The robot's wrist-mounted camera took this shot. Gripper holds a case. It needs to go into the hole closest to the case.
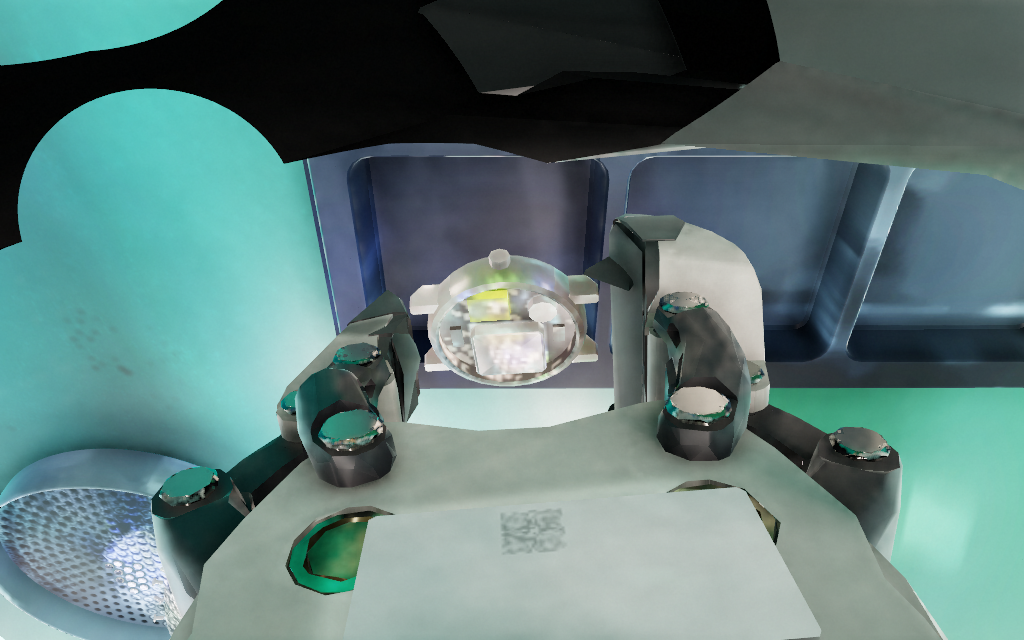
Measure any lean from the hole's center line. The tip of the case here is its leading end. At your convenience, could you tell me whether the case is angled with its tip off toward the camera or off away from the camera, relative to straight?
Toward

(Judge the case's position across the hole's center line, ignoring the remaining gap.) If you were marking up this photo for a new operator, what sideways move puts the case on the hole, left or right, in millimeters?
Left, 6.9 mm

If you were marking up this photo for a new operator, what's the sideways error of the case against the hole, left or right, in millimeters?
Right, 6.9 mm
